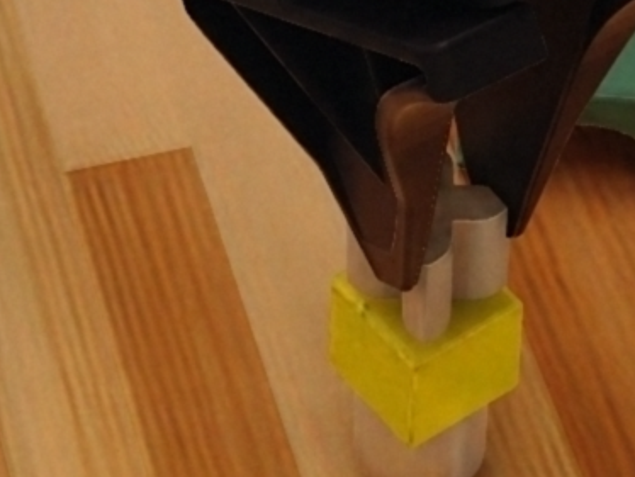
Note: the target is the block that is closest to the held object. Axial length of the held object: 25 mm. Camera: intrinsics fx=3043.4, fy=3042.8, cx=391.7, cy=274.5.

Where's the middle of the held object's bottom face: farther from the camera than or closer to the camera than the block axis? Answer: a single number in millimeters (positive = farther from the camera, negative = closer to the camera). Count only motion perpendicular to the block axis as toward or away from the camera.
-0.6
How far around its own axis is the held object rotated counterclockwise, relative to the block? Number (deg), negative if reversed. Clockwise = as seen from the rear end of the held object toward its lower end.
7.0
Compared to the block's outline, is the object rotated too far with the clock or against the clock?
against
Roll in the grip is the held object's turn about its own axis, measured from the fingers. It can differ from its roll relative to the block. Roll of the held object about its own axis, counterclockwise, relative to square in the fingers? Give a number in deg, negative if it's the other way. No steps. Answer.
10.6
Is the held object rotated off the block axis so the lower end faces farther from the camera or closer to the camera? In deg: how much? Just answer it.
Closer, 0.2°
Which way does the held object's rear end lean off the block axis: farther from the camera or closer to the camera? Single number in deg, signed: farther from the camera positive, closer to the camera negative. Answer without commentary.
0.2
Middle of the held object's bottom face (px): (427, 281)
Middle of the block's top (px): (427, 288)
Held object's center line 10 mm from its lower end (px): (427, 250)
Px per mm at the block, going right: 4.9
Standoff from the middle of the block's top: 3.1 mm
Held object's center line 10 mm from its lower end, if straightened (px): (428, 250)
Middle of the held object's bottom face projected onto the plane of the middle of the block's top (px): (426, 291)
